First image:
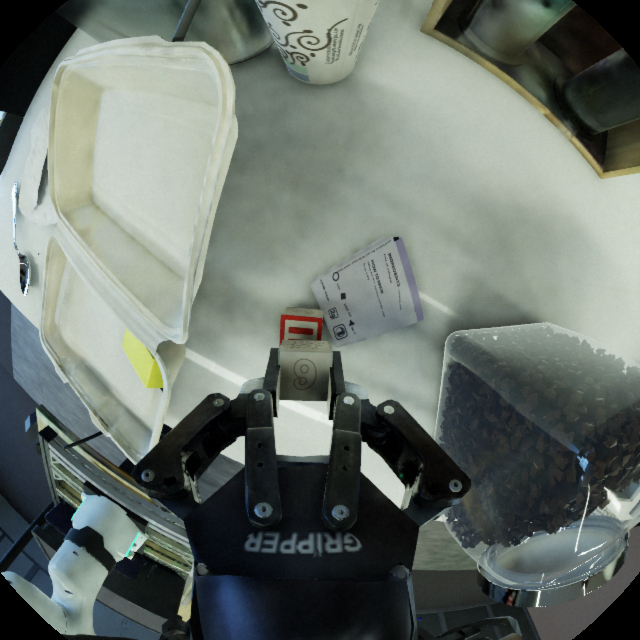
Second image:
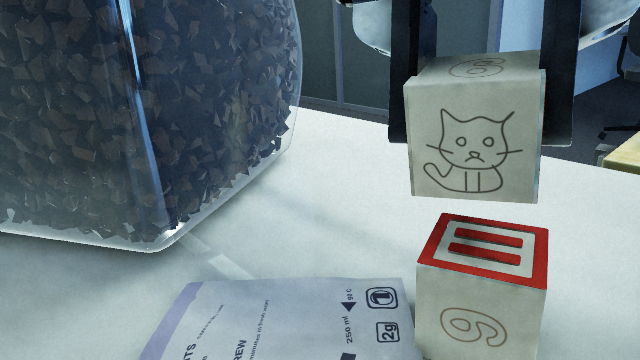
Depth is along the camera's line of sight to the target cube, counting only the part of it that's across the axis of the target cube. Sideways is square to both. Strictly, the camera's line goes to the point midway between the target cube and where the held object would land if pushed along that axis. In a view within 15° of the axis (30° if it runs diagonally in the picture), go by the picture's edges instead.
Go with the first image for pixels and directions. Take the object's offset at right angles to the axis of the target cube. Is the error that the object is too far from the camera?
Yes
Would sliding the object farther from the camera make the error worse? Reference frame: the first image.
Yes
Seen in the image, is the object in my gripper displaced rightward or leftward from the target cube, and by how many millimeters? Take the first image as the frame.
Rightward, 6.9 mm
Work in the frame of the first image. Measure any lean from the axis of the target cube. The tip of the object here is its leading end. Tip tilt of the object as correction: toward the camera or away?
As correction, the tip should be tilted 6° toward the camera.
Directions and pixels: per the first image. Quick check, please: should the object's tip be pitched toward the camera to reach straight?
Yes
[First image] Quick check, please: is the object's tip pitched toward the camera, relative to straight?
No
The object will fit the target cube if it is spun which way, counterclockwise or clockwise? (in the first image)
clockwise
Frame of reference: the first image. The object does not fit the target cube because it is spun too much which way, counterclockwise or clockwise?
counterclockwise
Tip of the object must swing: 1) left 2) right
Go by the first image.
2
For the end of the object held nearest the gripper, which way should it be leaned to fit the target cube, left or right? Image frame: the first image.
left
